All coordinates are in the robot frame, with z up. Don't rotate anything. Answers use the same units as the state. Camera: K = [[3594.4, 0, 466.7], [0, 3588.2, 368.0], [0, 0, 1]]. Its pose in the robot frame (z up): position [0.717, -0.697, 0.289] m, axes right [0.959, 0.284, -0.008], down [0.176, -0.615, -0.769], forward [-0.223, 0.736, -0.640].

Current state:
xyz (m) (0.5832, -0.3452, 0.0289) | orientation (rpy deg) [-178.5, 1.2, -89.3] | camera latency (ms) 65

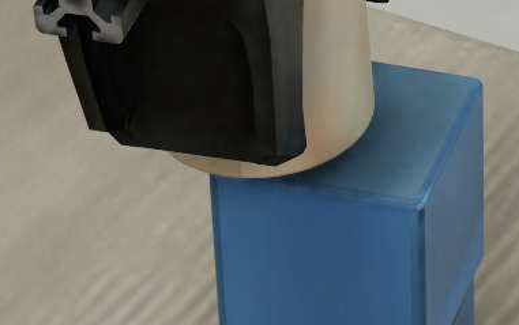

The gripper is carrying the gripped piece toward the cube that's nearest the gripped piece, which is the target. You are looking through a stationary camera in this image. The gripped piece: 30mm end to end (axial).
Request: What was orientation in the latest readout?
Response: [-178.5, 1.2, -89.3]
